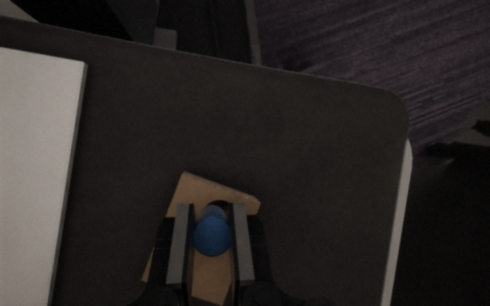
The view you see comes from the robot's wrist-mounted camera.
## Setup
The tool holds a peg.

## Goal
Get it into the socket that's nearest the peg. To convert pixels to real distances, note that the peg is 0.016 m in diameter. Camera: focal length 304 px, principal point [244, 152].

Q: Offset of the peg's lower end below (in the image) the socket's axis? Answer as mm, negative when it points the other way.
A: +0.1

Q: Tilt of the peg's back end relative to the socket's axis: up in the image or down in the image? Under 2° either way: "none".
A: Up

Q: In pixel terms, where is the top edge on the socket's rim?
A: [219, 199]

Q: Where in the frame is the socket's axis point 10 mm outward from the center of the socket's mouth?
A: [219, 221]

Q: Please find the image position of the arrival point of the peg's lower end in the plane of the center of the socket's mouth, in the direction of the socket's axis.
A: [211, 217]

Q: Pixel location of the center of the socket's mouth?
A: [219, 217]

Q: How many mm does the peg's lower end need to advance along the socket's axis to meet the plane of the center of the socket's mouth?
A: Hard to tell when looking along the axis: about 0 to 12 mm. A side view would help.

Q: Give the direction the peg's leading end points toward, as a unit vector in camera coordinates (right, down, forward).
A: [-0.12, 0.07, 0.99]

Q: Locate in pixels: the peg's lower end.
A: [211, 218]

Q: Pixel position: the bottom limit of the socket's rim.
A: [219, 234]
